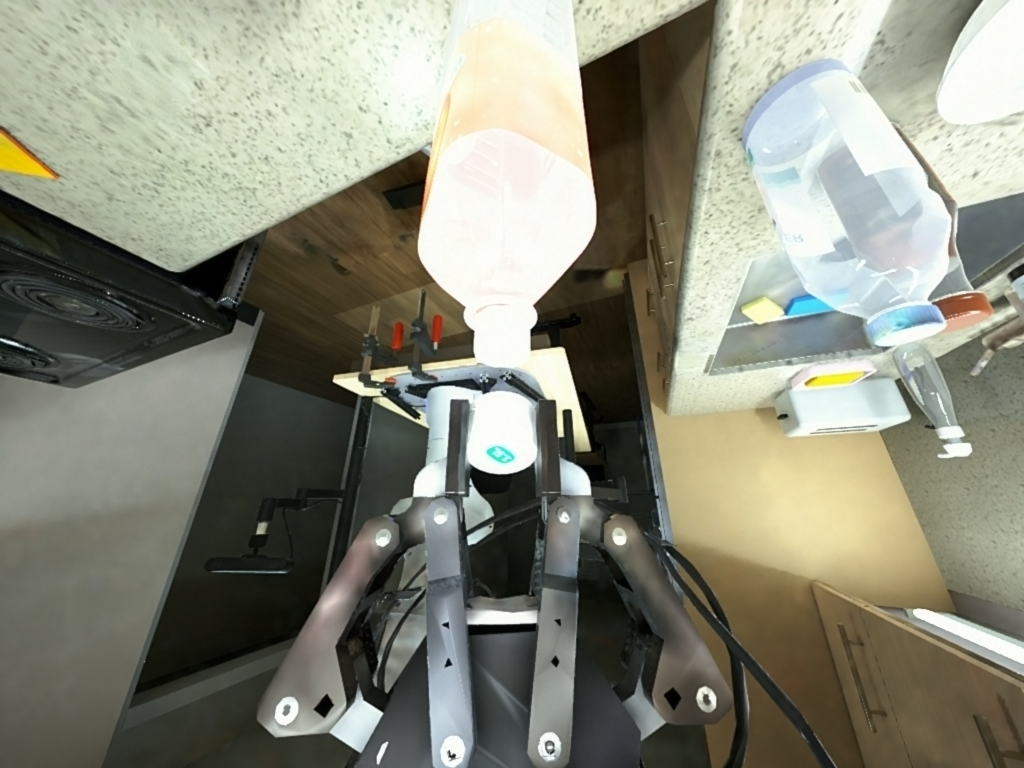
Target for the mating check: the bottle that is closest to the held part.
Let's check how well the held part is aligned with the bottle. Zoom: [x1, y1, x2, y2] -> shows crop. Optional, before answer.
[430, 250, 640, 460]
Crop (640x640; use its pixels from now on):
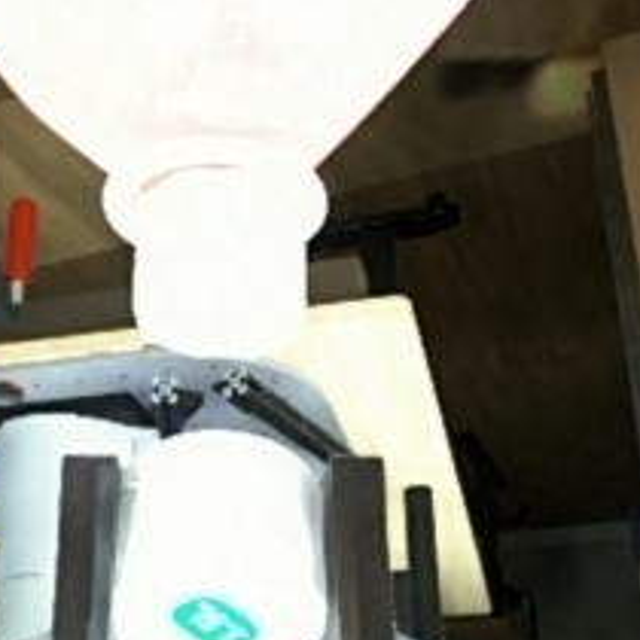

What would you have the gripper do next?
Swing the held part's rear end 27 degrees farther from the camera, pivoting on its leading end. Move the held part 15.1 mm closer to the camera. Then guide it straight on.

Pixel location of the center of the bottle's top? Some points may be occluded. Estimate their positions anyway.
(221, 321)

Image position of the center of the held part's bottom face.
(218, 504)

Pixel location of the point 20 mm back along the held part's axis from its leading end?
(216, 615)

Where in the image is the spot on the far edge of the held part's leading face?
(217, 571)

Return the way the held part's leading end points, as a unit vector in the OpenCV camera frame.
[-0.02, -0.66, 0.75]

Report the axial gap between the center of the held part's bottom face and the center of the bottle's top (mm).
23.0 mm

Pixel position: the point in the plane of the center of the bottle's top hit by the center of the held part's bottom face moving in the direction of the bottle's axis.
(220, 364)
